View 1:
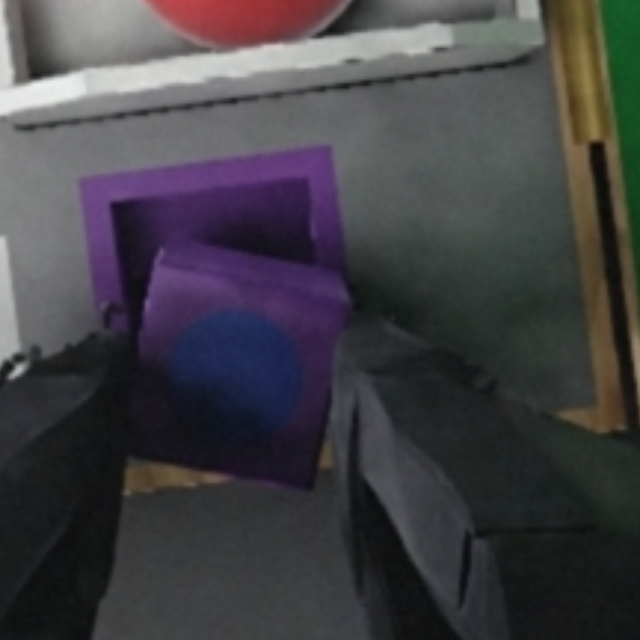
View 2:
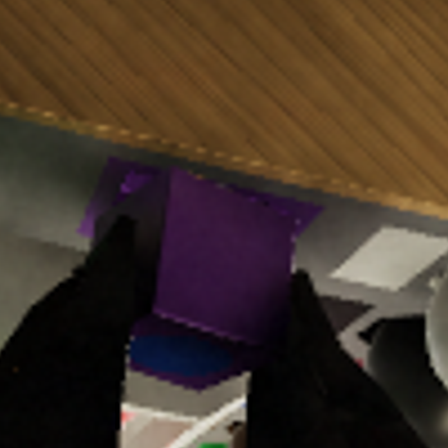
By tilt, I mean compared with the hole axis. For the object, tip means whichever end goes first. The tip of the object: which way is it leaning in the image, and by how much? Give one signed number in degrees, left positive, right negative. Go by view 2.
2°
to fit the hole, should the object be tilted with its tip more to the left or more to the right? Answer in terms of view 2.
right
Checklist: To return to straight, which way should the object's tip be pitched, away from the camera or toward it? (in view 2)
The tip should be pitched 5° toward the camera.
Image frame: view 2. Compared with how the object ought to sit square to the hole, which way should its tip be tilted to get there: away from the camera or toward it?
Toward it
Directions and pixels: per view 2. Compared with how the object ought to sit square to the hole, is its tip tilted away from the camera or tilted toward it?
Away from the camera
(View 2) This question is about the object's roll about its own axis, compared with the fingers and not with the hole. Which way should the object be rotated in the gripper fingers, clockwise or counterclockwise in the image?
Counterclockwise
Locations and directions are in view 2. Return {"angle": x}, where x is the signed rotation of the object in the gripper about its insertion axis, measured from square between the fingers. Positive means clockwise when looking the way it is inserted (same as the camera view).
{"angle": 11}
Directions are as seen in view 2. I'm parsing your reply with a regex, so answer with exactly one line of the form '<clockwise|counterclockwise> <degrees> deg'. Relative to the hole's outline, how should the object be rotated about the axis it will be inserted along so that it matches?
counterclockwise 18 deg
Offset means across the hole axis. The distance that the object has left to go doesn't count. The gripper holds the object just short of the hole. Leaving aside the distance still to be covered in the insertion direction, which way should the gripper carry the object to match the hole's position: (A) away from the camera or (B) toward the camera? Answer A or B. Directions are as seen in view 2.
A
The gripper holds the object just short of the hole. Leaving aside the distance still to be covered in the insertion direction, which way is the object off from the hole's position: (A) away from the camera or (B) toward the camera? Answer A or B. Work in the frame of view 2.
B
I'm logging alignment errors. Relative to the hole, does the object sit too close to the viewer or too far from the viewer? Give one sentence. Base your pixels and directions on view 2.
It sits too close to the viewer.
